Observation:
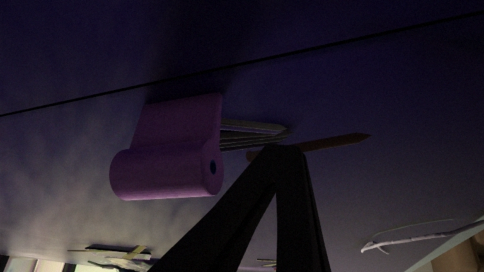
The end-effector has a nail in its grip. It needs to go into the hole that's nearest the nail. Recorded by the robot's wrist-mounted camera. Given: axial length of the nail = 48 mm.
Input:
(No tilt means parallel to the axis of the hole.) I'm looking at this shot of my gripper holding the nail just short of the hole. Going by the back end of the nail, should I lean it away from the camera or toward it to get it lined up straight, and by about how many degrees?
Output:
Away from the camera, 8°
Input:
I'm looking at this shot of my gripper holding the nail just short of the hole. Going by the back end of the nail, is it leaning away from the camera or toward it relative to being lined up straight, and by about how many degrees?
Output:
Toward the camera, 8°
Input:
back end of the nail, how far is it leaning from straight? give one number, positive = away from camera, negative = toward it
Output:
-8°
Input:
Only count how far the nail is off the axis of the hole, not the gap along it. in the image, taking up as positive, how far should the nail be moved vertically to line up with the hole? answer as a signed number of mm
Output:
-3 mm
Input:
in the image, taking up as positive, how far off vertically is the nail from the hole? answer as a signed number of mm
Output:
+3 mm
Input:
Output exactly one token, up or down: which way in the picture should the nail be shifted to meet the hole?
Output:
down
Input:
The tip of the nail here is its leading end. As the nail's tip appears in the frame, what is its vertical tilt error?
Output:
Tip tilted down
